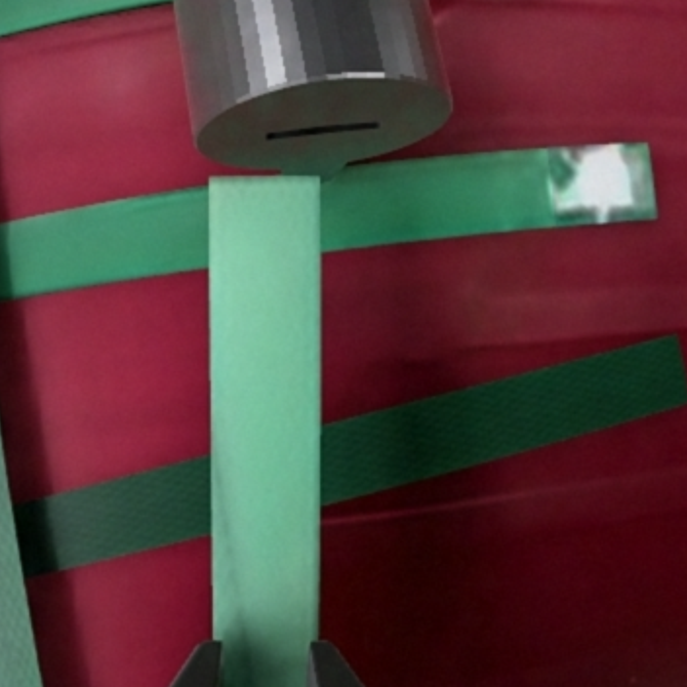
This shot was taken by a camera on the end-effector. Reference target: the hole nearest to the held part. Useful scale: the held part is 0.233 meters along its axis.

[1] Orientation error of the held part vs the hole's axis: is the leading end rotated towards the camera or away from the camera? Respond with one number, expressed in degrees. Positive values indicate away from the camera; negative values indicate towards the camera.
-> 1
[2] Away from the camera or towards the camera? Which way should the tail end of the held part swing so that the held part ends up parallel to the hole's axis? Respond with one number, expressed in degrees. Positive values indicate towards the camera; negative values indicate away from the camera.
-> -1
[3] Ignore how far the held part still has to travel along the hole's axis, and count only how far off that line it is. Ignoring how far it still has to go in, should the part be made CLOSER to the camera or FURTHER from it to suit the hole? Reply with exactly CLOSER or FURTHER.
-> FURTHER
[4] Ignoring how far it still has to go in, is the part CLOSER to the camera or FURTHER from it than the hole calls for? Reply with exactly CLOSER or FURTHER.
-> CLOSER
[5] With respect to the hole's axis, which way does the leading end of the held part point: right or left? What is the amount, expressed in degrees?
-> Right, 7°
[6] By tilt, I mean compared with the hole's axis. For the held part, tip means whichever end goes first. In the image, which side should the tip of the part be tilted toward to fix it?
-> Left
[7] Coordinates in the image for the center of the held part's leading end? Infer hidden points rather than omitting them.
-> (264, 176)
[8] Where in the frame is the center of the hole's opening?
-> (324, 129)
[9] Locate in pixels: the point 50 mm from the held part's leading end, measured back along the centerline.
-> (267, 524)
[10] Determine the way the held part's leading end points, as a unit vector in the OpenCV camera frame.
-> [-0.01, -1.00, -0.06]
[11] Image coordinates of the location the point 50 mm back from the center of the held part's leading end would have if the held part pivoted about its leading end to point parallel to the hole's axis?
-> (312, 520)
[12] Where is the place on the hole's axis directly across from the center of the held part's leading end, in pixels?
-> (333, 182)
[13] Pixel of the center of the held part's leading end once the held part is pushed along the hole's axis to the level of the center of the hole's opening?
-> (255, 120)
